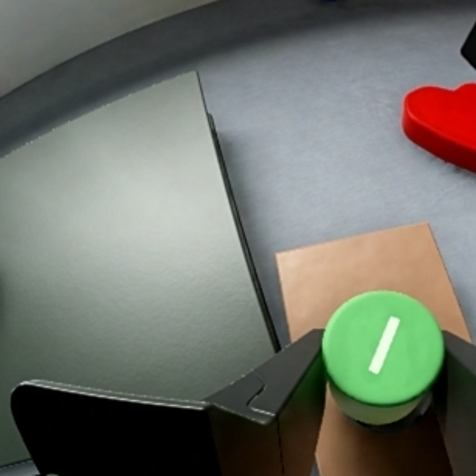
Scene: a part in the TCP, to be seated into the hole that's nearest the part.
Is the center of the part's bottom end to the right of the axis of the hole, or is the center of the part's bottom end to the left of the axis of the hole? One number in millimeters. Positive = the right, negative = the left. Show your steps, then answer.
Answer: Lower end at [376, 376], hole at [385, 382]
Gap along the axis ≈ 3.3 mm
Pushed straight in, it lands at [376, 379]
Its miss has a component of 9.7 px to the left
Scale that way ≈ 3.35 px/mm
Offset = 9.7 / 3.35 = 2.9 mm
Final answer: -2.9
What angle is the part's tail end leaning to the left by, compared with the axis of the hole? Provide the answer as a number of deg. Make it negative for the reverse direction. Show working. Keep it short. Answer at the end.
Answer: Lower end at [376, 376]
20 mm back along its center line: [381, 355]
If it were straight, that would be at [381, 359]
The difference has a component of 0.5 px to the right
At about 4.08 px/mm, that's 0.5 / 4.08 = 0.1 mm
Its tail end leans asin(0.1 / 20) = 0° that way
Final answer: 0
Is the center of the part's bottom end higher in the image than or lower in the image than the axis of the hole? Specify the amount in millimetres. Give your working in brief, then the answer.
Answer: Lower end at [376, 376], hole at [385, 382]
Gap along the axis ≈ 3.3 mm
Pushed straight in, it lands at [376, 379]
Its miss has a component of 3.5 px toward the top of the picture
Scale that way ≈ 3.26 px/mm
Offset = 3.5 / 3.26 = 1.1 mm
Final answer: Higher, 1.1 mm
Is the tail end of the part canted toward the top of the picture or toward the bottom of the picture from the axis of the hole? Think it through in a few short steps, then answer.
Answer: Lower end at [376, 376]
20 mm back along its center line: [381, 355]
If it were straight, that would be at [381, 359]
The difference has a component of 3.7 px toward the top of the picture
At about 3.94 px/mm, that's 3.7 / 3.94 = 0.9 mm
Its tail end leans asin(0.9 / 20) = 3° that way, so its lower end points toward the bottom of the picture
Final answer: Up
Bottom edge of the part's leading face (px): [378, 425]
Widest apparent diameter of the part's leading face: 97 px
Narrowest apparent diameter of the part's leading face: 93 px
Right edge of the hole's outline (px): [434, 381]
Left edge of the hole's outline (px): [336, 383]
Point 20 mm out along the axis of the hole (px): [392, 366]
